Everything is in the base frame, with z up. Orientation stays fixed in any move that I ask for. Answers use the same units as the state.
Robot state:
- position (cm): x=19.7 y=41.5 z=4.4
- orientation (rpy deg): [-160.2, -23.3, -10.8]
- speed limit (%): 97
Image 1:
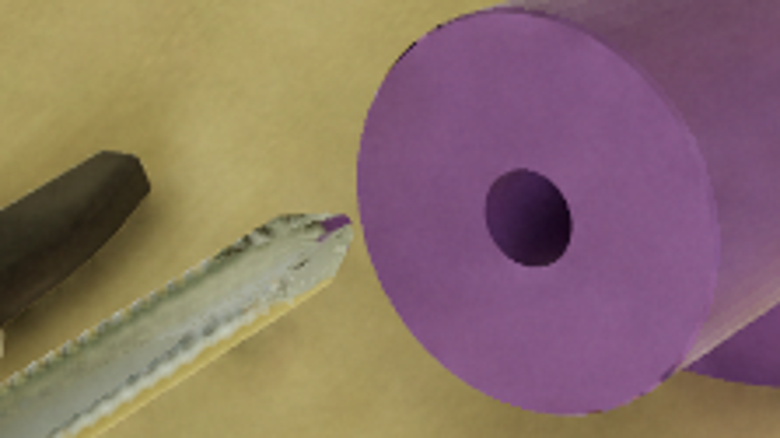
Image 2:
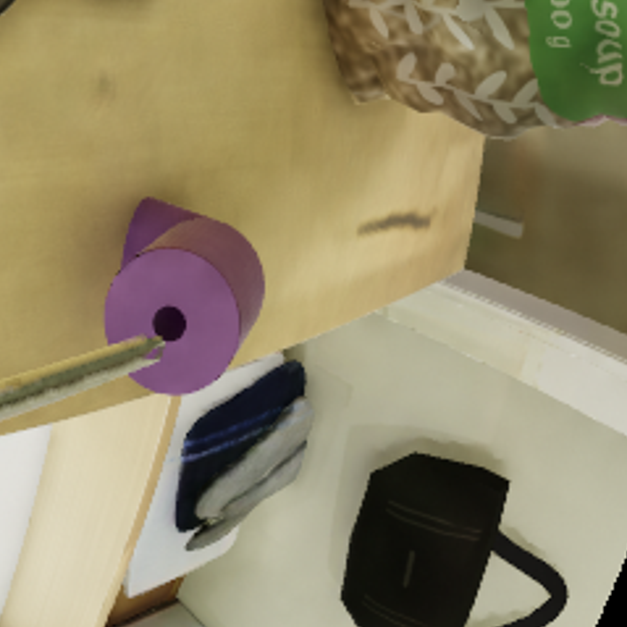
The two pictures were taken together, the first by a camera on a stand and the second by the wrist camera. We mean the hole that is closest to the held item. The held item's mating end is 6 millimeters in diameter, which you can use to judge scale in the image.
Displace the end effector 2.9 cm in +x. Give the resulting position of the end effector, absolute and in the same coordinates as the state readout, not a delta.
x=22.6 y=41.5 z=4.4
